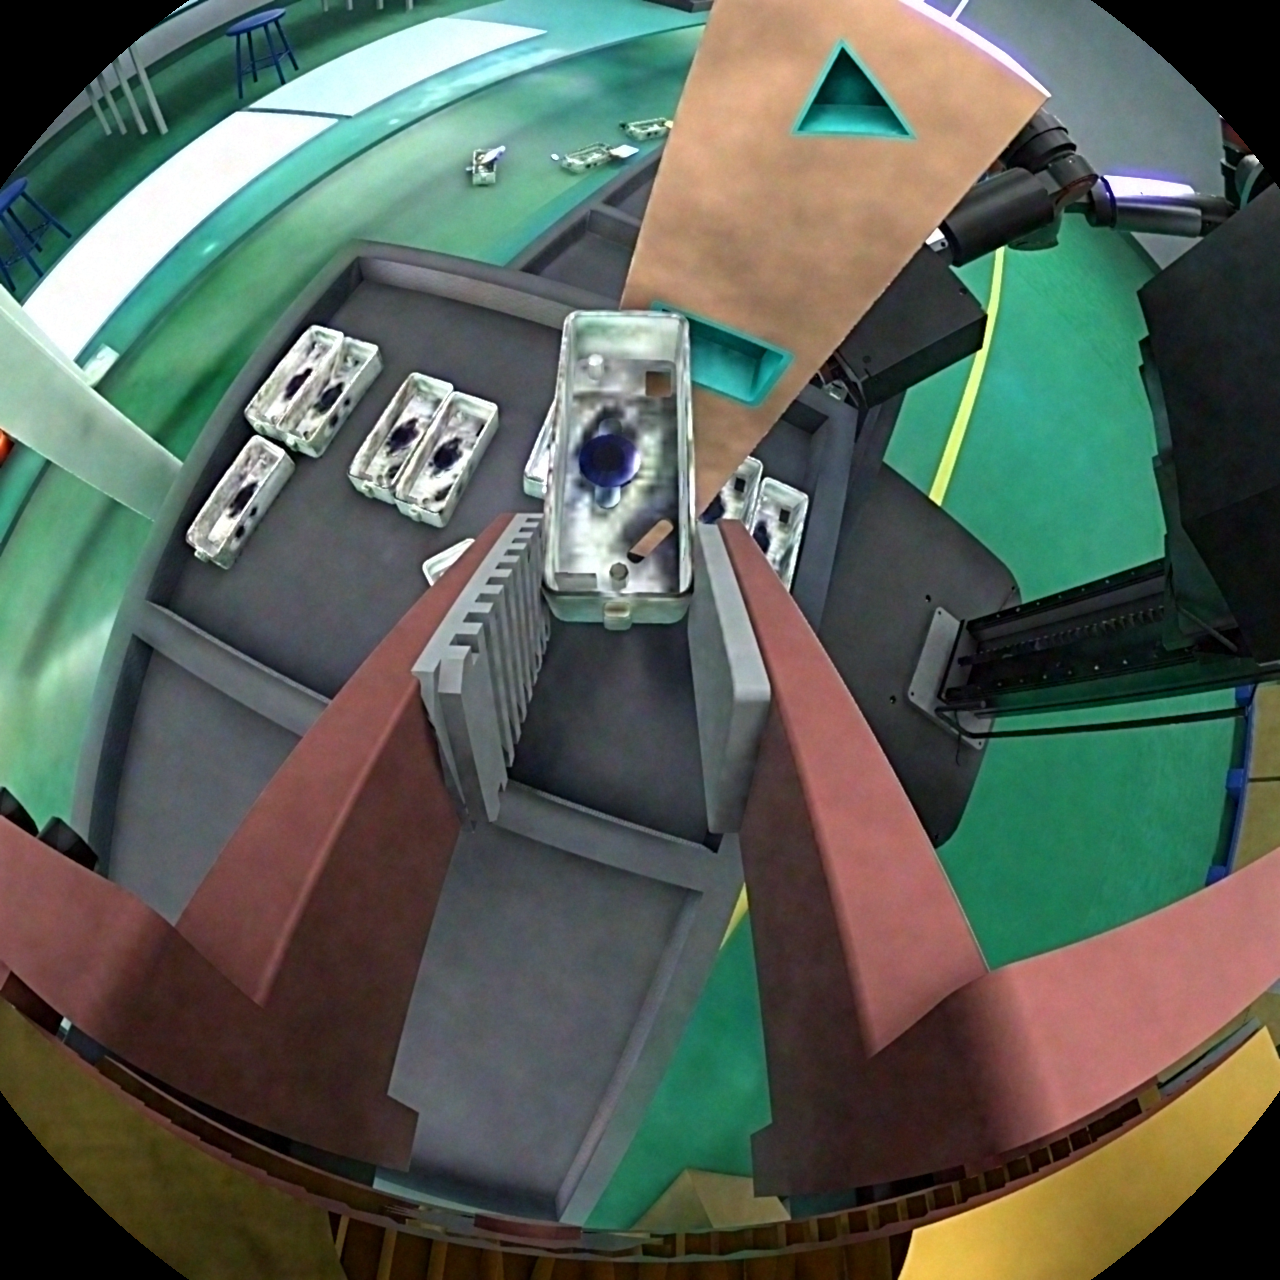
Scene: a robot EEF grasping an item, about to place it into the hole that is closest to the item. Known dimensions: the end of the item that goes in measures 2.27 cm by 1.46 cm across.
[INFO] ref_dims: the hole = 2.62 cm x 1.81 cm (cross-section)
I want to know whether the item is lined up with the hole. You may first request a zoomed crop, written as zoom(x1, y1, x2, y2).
zoom(290, 110, 940, 760)
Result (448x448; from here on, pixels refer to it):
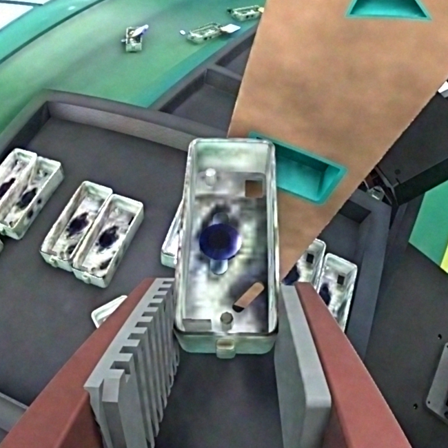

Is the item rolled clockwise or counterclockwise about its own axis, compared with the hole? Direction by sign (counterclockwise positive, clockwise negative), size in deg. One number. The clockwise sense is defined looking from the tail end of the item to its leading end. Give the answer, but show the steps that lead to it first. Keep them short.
Across its leading end, its midline runs from (197, 152) to (267, 153)
Matched to the hole, that would run from (197, 148) to (266, 157)
So it's rolled about 10° counterclockwise
Answer: 10

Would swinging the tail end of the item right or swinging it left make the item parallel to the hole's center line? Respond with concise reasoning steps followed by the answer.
Leading end at (232, 152)
50 mm back along its center line: (226, 314)
If it were straight, that would be at (173, 305)
The difference has a component of 53.2 px right
At about 4.39 px/mm, that's 53.2 / 4.39 = 12.1 mm
Its tail end leans asin(12.1 / 50) = 14° that way, so its leading end points left
Answer: Left

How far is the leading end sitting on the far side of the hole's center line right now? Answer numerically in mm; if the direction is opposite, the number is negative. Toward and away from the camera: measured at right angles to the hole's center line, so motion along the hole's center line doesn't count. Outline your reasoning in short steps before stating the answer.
Leading end at (232, 152), hole at (289, 170)
Gap along the axis ≈ 4.8 mm
Pushed straight in, it lands at (236, 142)
Its miss has a component of 11.1 px toward the camera
Scale that way ≈ 2.25 px/mm
Offset = 11.1 / 2.25 = 4.9 mm
Answer: -4.9

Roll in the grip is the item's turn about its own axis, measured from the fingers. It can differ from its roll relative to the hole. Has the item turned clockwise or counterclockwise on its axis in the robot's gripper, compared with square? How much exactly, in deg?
Clockwise, 1°

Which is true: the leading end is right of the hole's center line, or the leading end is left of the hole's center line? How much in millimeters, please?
Left, 17.7 mm

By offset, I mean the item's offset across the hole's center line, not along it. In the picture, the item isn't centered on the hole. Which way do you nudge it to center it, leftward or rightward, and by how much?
Rightward, 17.7 mm

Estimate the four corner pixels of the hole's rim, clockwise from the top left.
(255, 136), (340, 169), (318, 201), (242, 174)

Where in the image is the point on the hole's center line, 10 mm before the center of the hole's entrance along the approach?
(283, 193)

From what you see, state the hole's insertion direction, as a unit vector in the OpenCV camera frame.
[0.26, -0.94, 0.22]

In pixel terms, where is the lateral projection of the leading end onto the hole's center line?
(286, 181)
